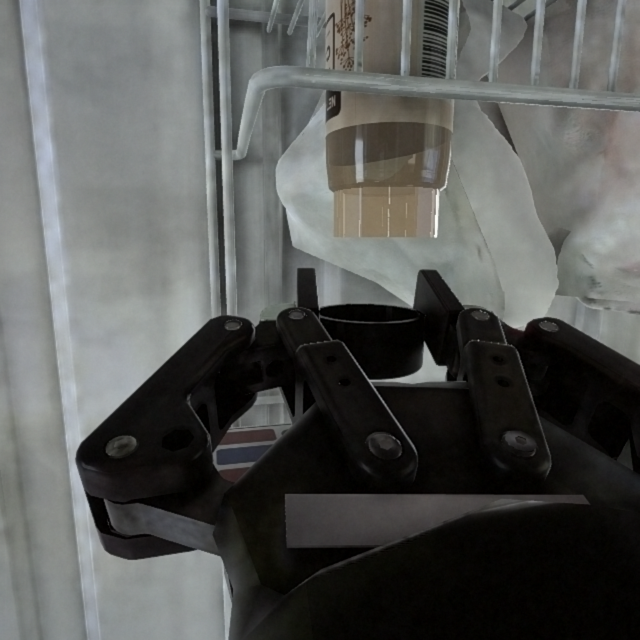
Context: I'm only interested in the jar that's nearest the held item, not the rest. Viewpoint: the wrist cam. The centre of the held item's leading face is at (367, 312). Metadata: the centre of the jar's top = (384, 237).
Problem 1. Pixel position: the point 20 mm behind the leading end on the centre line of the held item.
(365, 361)
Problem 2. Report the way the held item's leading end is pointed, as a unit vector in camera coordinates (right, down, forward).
[0.01, -0.98, -0.19]
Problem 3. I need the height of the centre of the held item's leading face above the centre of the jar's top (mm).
28.2 mm
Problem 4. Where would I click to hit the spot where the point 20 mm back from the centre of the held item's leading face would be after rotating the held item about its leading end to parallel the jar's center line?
(365, 361)
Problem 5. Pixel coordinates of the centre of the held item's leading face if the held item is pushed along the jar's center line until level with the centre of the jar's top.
(369, 237)
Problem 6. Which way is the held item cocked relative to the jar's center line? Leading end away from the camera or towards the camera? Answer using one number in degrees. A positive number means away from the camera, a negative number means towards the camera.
0
